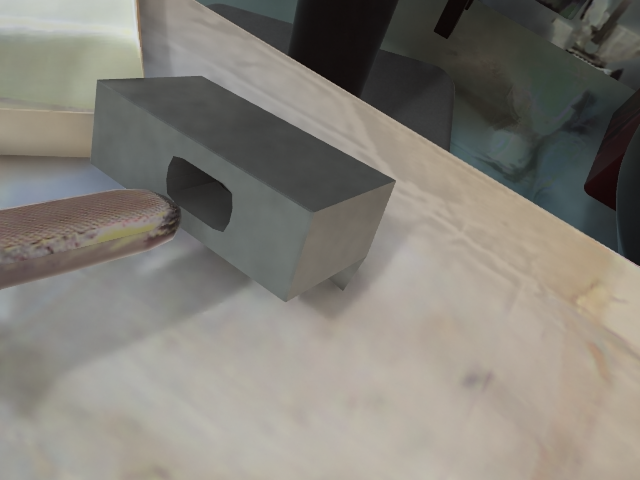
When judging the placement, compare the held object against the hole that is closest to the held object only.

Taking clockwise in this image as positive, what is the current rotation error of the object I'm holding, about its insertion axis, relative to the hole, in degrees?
-9°
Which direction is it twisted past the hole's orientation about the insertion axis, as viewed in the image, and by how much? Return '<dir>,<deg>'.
counterclockwise,9
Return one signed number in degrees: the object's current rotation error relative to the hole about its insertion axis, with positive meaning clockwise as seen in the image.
-9
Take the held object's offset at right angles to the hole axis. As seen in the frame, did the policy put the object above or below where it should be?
Below
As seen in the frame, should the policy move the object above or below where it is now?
Above
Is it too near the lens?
No
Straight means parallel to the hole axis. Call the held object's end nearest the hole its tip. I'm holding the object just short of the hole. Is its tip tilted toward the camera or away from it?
Toward the camera.
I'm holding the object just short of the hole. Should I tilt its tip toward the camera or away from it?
Away from the camera.
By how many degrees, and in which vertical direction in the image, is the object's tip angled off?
4° down
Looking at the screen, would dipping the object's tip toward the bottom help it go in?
No
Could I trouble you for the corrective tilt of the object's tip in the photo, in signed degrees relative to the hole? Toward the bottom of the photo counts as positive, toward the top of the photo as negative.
-4°
